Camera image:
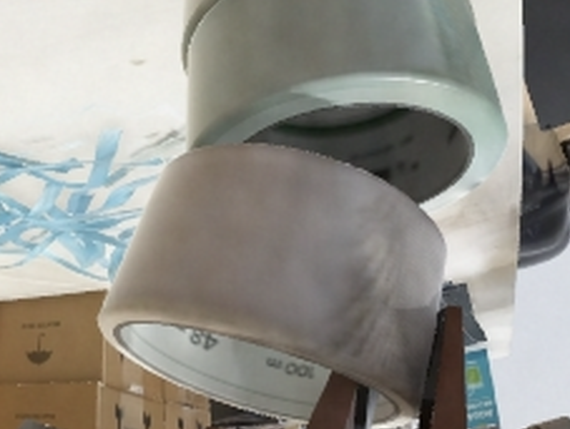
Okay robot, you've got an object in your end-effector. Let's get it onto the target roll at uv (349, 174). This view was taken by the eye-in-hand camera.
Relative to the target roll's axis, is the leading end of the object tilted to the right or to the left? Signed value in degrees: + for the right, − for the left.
19
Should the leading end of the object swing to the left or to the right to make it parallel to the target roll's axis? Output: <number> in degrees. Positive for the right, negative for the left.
-19
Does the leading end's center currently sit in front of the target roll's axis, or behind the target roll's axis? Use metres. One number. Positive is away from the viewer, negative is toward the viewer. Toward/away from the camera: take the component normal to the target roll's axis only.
-0.0038
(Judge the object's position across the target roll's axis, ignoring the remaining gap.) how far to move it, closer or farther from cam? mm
farther, 3.8 mm
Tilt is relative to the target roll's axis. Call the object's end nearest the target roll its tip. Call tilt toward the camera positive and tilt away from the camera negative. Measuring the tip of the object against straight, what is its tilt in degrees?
-7°
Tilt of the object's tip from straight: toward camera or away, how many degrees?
Away, 7°
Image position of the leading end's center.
[298, 232]
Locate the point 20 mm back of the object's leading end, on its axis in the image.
[280, 291]
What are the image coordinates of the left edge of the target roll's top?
[189, 191]
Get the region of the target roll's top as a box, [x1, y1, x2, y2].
[185, 76, 508, 236]
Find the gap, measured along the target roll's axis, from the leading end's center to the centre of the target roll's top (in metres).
0.0198
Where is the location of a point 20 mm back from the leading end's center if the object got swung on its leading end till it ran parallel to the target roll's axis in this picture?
[304, 295]
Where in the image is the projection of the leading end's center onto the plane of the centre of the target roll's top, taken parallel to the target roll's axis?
[293, 175]
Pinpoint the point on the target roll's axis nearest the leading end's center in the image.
[357, 230]
